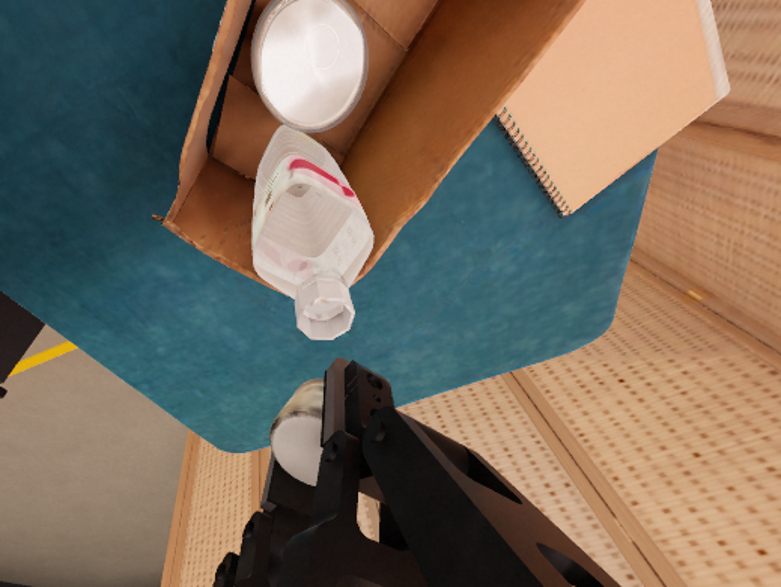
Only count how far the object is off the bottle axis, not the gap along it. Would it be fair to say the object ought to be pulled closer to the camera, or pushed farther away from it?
pulled
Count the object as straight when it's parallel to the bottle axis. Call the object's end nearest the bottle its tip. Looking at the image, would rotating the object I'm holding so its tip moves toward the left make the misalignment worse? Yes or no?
No
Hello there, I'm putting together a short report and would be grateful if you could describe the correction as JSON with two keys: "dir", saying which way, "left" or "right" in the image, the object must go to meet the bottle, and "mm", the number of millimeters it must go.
{"dir": "right", "mm": 6.3}
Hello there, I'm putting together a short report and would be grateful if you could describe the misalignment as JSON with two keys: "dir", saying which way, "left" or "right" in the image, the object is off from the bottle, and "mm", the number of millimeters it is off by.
{"dir": "left", "mm": 6.3}
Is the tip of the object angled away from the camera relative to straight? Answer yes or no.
yes
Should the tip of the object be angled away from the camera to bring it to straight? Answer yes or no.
no
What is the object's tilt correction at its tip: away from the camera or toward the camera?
The tip needs 25.7° toward the camera.
